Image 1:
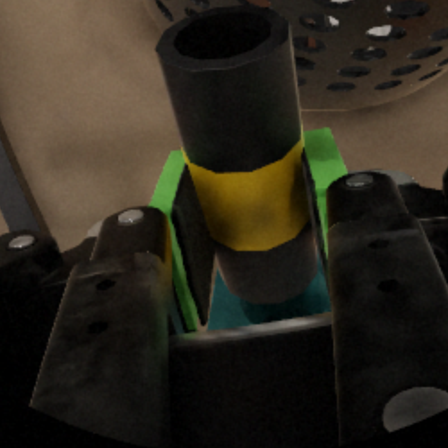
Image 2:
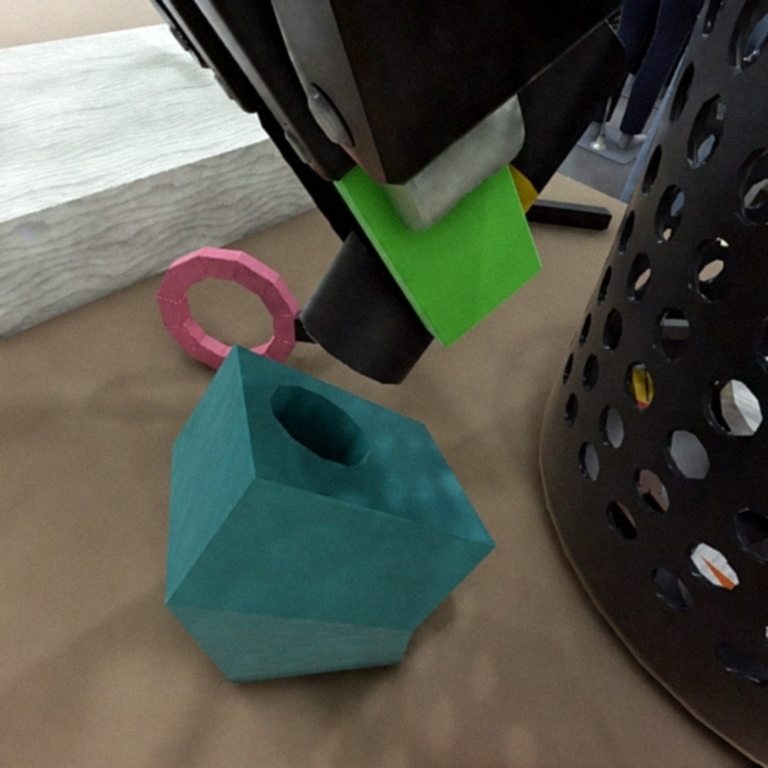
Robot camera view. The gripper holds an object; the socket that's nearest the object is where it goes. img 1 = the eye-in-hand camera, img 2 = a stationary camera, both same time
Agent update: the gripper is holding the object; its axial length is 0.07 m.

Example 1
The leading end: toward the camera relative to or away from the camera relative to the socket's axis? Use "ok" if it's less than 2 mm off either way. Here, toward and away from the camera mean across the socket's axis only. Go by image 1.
toward

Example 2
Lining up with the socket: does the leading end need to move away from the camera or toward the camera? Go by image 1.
away

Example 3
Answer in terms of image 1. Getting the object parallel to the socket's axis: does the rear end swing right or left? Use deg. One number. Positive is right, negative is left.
2

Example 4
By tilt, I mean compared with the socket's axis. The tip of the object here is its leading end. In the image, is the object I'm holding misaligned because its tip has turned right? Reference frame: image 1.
Yes

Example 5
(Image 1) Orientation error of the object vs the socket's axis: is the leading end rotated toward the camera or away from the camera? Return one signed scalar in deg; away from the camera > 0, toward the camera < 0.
0
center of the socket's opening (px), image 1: x=284, y=295
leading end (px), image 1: x=269, y=265
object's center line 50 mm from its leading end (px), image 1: x=238, y=117
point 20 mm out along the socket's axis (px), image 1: x=277, y=253
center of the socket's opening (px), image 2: x=321, y=423
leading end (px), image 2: x=352, y=347
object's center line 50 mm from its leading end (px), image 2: x=494, y=137
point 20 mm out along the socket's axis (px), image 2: x=370, y=356
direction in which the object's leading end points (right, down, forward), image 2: [-0.56, 0.77, 0.30]
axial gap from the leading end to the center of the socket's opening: 19.3 mm
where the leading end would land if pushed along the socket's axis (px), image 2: x=306, y=412
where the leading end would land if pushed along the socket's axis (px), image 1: x=276, y=305
